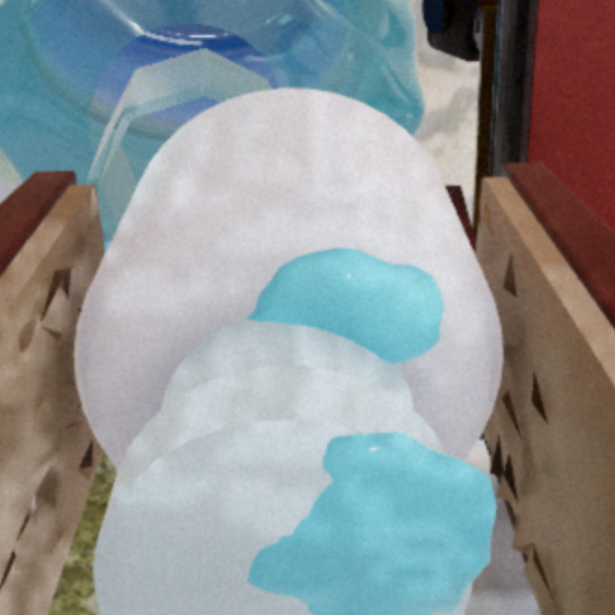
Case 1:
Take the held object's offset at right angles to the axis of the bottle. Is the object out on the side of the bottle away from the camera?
No
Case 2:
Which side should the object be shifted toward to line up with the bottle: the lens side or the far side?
the far side
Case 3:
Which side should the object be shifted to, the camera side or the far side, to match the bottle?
The far side, 1.1 mm.
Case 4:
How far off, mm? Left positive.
-9.0 mm
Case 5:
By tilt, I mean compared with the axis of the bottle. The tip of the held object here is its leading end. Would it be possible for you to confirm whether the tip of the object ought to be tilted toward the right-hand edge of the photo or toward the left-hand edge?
It ought to be tilted toward the left-hand edge.
